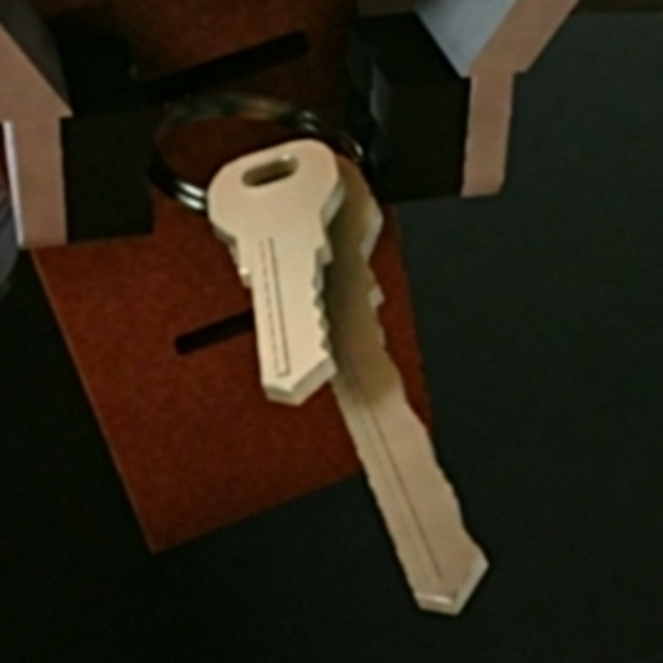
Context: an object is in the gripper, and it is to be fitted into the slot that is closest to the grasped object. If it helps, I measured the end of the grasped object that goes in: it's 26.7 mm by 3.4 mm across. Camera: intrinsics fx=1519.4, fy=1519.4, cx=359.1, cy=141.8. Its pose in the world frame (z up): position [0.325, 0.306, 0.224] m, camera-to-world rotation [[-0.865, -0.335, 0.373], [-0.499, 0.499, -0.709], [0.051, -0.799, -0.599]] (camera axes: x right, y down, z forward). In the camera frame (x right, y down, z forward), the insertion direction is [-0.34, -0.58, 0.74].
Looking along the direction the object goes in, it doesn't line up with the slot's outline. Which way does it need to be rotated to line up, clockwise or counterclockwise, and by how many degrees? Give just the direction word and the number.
counterclockwise 22
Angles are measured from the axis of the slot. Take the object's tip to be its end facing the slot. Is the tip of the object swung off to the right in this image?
Yes.
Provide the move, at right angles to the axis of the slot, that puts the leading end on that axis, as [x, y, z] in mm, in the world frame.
[2.4, 2.8, 2.9]
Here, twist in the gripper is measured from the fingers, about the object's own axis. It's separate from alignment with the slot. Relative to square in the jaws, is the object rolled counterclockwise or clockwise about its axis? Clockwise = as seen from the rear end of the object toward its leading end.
clockwise
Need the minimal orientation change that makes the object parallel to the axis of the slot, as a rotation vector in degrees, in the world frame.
[-4, -5, 7]
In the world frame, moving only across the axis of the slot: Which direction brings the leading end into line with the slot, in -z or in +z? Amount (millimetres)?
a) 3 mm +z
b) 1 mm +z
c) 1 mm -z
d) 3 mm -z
a
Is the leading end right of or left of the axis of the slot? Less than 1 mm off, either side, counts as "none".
right
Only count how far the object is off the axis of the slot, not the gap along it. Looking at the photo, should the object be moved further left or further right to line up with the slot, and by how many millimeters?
Further left, 2 mm
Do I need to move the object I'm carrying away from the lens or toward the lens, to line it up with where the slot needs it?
I need to move it toward the lens.
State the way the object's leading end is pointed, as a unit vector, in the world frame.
[0.67, -0.73, -0.10]
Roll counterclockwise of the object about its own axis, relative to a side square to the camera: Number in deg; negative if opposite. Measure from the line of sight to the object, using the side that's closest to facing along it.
-24
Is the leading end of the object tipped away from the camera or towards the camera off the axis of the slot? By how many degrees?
8 deg away
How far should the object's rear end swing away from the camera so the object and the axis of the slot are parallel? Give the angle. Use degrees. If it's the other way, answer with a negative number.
8
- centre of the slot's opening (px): (204, 76)
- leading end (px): (238, 101)
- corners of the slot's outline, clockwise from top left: (92, 100), (307, 27), (312, 53), (101, 125)
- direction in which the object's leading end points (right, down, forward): [-0.22, -0.51, 0.83]
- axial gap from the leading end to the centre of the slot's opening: 2 mm
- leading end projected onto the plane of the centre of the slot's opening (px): (233, 91)
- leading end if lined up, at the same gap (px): (209, 86)
